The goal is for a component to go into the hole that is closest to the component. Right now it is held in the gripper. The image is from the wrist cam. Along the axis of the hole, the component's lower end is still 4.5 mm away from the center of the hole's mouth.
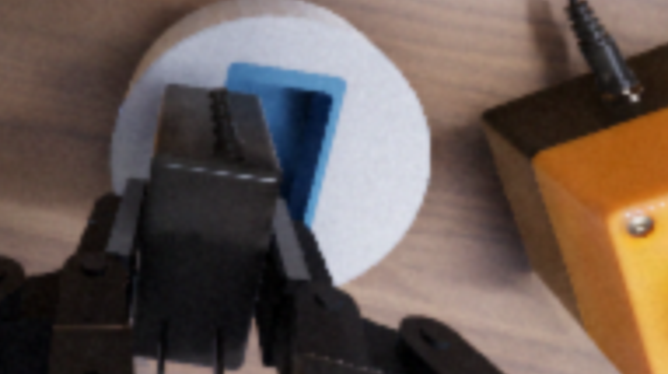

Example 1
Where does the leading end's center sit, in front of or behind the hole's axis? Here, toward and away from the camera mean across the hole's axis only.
in front
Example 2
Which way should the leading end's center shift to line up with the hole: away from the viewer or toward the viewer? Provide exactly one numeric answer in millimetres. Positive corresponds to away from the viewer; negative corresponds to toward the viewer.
5
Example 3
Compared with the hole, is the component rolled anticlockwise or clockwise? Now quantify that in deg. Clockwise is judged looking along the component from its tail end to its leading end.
anticlockwise, 1°
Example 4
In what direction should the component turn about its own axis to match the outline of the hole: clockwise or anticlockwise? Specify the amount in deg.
clockwise, 1°
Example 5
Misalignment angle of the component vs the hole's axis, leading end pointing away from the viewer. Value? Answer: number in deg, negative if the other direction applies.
-1
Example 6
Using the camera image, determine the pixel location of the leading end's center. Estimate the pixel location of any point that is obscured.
(200, 169)
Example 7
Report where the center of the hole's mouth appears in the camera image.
(267, 170)
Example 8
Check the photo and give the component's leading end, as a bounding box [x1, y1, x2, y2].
[145, 80, 260, 250]
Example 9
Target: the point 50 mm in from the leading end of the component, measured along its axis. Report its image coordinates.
(200, 287)
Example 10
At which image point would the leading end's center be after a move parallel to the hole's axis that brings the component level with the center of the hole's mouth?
(200, 162)
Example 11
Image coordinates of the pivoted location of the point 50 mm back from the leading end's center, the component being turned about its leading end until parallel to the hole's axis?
(198, 285)
